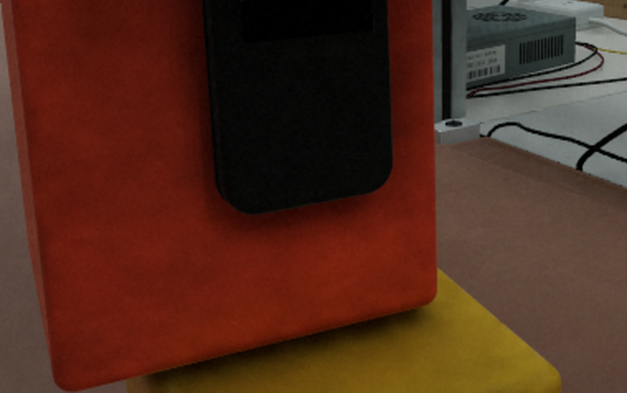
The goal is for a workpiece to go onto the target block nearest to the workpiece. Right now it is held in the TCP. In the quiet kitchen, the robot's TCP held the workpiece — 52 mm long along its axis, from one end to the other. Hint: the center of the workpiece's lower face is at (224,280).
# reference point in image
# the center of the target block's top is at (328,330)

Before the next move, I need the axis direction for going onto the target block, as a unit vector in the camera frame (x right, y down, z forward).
[-0.02, 0.98, 0.22]
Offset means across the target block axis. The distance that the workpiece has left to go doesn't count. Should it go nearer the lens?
Yes
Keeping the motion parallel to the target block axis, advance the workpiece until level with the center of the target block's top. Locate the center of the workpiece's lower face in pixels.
(224,290)
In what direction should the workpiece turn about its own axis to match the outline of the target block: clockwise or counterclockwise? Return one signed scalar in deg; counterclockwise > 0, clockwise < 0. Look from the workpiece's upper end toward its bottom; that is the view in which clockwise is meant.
1
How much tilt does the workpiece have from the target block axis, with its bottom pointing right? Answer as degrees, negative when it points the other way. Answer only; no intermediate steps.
1
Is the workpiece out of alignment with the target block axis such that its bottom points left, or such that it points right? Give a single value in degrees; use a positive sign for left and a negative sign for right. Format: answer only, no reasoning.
-1
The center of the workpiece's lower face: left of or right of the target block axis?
Left
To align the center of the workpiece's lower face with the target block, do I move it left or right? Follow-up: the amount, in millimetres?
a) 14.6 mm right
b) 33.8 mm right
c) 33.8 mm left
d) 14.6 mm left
a
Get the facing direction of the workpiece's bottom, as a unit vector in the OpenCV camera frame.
[0.00, 0.98, 0.21]
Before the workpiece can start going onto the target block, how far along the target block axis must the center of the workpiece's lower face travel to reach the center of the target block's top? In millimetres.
1.8 mm
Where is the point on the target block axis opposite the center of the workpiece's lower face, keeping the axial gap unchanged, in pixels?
(328,319)
